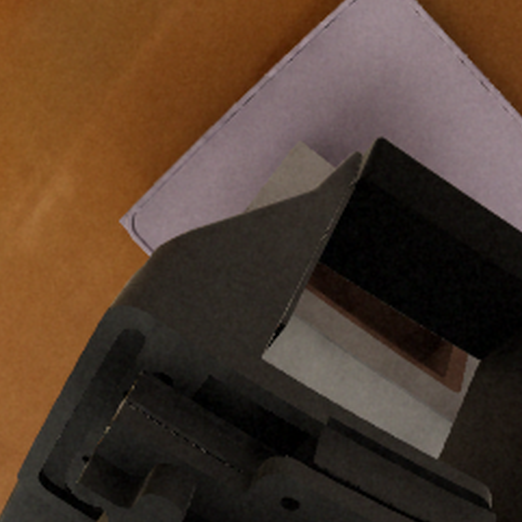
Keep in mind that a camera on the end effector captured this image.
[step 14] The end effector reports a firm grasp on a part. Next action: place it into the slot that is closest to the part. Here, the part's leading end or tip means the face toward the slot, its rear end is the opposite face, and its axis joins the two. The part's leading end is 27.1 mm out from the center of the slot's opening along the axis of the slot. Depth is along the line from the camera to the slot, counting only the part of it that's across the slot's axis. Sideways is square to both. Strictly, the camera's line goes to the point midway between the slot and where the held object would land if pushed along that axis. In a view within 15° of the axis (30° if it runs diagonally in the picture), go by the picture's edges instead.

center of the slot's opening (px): (378, 302)
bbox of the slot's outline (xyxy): [289, 226, 456, 379]
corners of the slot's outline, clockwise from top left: (314, 226), (456, 330), (445, 379), (289, 269)
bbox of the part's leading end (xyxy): [299, 202, 488, 365]
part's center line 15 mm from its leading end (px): (437, 247)
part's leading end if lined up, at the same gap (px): (435, 245)
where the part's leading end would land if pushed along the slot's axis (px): (340, 343)
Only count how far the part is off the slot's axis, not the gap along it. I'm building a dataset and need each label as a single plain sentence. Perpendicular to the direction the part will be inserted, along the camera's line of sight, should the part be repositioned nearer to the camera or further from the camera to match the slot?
It should be repositioned further from the camera.
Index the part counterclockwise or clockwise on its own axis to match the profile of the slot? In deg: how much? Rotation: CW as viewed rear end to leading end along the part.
4° clockwise
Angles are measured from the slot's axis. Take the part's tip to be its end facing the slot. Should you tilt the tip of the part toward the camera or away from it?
toward
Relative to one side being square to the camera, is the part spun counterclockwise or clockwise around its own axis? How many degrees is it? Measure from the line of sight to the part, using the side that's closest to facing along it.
19° counterclockwise
